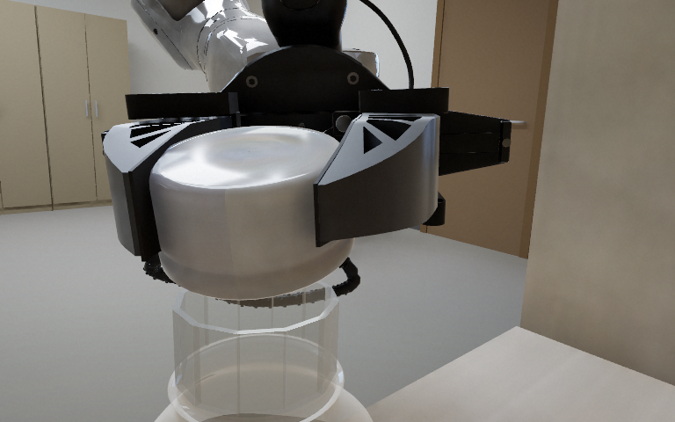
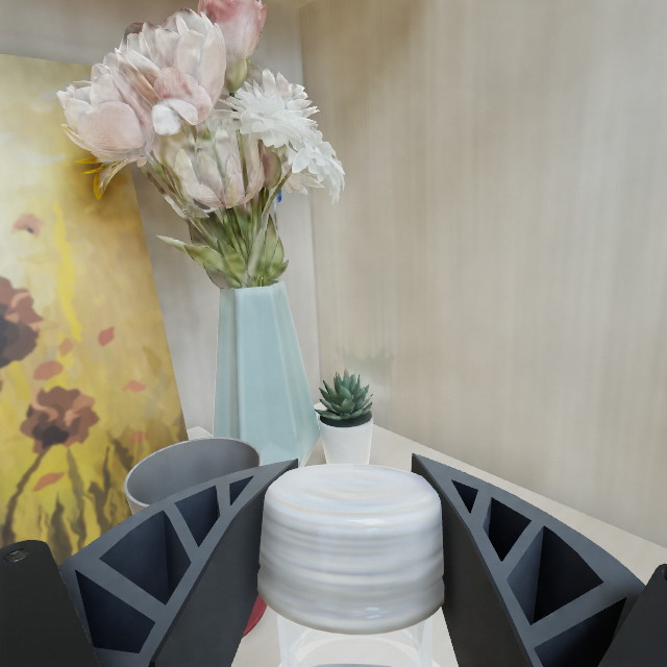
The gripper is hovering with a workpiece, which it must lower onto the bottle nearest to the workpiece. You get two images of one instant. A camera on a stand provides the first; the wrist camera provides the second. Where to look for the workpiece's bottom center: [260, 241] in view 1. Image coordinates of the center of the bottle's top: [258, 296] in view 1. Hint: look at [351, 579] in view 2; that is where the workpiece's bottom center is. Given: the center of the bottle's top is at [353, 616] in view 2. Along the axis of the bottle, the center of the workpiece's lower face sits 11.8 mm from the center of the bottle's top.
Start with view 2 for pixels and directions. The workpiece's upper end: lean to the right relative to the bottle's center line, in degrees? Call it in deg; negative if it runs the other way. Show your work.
Bottom at [351, 579]
20 mm back along its center line: [352, 486]
If it were straight, that would be at [347, 499]
The difference has a component of 6.4 px to the right
At about 4.69 px/mm, that's 6.4 / 4.69 = 1.4 mm
Its upper end leans asin(1.4 / 20) = 4° that way, so its bottom points to the left
So: +4
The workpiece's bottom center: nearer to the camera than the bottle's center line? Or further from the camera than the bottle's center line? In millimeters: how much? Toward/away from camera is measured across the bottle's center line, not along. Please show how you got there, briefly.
View 2: bottom at [351, 579], bottle at [353, 616]
View 1: bottom at [260, 241], bottle at [258, 296]
Let g be the gap along the axis, d the offset away from view 2's camera, and s the offset to the right in view 2
s ≈ -0.1 mm
In view 2 it looks 6.9 mm out along the axis: 0.7 g + 0.72 d = 6.9
In view 1 it looks 11.7 mm out along the axis: 0.93 g - 0.37 d + 0.06 s = 11.7
Solving: g = 11.8 mm, d = -1.9 mm
So: nearer, 1.9 mm
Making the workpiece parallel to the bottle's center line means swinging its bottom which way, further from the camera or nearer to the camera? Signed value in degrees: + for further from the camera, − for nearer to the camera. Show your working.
If it were straight, the workpiece would be seen about 48° from end-on
It's seen about 64° from end-on
Its upper end leans 64 - 48 = 16° further from the camera, so its bottom points nearer to the camera
So: +16
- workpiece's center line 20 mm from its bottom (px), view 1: [249, 155]
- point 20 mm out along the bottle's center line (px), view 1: [258, 206]
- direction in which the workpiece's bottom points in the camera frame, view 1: [0.03, 0.89, 0.46]
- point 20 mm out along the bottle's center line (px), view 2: [349, 541]
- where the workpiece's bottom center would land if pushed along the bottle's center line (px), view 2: [353, 623]
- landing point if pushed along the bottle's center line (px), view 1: [260, 293]
